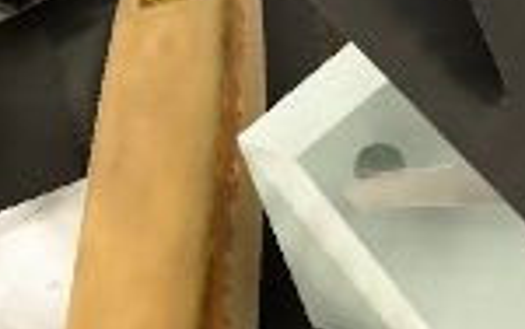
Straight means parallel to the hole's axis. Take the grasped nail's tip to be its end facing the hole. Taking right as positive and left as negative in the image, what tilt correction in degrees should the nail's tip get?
12.5°
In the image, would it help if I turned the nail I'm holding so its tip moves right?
Yes
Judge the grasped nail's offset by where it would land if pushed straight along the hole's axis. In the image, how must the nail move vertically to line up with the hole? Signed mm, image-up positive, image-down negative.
+3 mm
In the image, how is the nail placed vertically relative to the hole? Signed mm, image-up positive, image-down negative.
-3 mm
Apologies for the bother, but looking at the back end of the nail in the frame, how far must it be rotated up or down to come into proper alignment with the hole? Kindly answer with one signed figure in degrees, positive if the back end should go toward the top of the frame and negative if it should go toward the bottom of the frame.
-6.5°
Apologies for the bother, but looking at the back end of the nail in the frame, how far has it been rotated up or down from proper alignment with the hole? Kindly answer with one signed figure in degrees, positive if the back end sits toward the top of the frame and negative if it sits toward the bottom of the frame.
+6.5°
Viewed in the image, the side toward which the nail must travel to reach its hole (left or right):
Right
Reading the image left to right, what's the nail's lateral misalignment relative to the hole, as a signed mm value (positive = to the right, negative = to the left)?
-4 mm
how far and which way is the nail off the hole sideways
4 mm left
